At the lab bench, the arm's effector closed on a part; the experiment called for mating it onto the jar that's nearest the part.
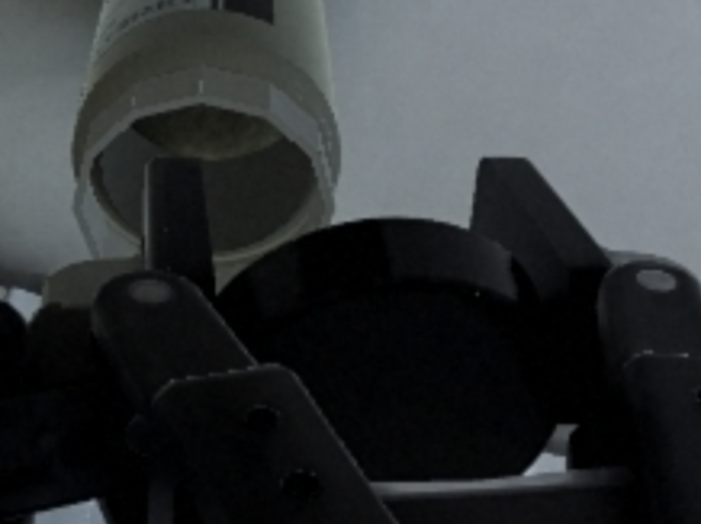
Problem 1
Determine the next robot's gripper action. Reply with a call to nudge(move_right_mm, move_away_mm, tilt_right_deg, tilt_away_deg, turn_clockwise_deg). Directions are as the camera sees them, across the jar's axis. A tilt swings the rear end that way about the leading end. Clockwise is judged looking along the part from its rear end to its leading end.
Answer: nudge(-21.6, 1.2, -5, -2, 0)
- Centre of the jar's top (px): [203, 209]
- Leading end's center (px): [368, 359]
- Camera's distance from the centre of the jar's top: 18.2 cm
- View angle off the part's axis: 45.0°
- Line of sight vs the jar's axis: 34.8°
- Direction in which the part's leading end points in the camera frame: [-0.01, -0.50, 0.87]
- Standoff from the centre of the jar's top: 36 mm
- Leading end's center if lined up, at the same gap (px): [193, 372]
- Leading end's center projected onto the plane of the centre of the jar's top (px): [350, 197]
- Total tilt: 5.3°
